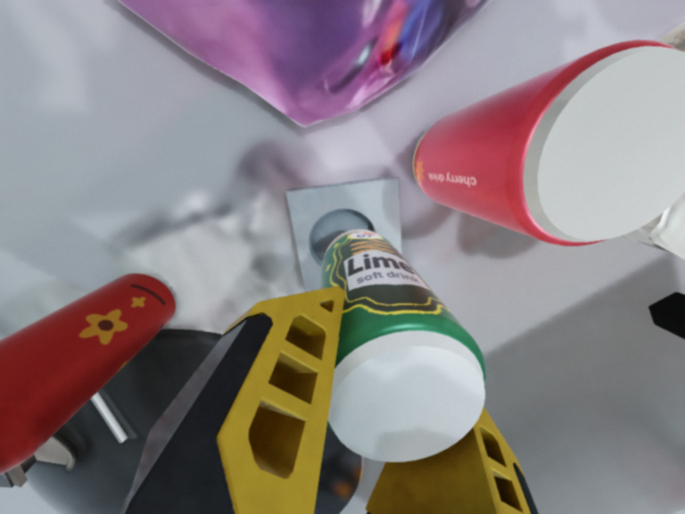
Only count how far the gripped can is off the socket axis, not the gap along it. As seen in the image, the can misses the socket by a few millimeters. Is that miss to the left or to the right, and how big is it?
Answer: To the right, 8.5 mm

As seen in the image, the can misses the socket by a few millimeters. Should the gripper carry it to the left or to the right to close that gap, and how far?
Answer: To the left, 8.5 mm

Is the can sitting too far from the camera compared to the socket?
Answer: Yes

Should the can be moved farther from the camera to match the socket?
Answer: No
